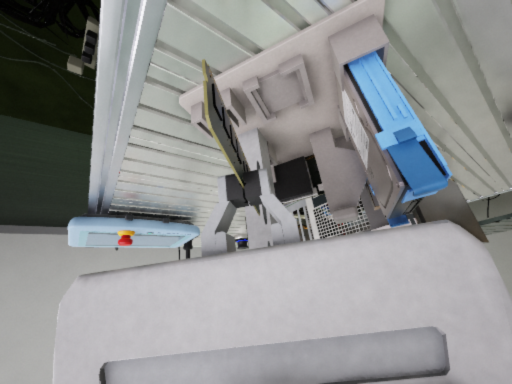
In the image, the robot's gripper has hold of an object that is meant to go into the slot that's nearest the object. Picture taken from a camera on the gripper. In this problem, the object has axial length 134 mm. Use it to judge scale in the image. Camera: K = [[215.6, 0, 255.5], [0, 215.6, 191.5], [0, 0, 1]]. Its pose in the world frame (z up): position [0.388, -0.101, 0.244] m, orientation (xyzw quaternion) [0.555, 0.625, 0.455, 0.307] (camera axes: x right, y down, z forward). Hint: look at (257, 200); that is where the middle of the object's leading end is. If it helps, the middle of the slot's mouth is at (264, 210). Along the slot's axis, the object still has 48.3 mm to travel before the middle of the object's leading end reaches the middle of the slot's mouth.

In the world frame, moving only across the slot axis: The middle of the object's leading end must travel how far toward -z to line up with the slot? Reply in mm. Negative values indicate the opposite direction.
5.6
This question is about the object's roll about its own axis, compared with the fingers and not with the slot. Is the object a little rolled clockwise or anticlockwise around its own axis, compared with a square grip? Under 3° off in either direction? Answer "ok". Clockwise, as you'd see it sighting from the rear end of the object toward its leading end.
ok
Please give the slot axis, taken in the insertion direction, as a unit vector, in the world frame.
[0.81, 0.59, 0.00]
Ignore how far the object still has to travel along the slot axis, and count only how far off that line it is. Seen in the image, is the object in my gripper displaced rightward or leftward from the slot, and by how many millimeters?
Rightward, 13.4 mm
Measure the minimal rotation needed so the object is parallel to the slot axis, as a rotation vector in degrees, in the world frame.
[2, -2, 16]
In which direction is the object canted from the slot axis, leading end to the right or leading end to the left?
left
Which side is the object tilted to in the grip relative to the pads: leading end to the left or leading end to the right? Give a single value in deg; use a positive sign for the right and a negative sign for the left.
0
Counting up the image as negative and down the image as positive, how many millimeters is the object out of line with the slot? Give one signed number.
+3.9 mm
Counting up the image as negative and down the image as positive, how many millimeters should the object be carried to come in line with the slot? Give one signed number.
-3.9 mm
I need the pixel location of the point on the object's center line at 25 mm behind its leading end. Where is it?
(253, 191)
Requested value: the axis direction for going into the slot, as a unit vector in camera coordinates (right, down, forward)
[0.42, 0.32, 0.85]
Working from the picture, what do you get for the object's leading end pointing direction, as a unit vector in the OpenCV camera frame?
[0.15, 0.34, 0.93]
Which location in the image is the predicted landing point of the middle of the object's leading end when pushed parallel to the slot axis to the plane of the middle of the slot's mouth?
(275, 212)
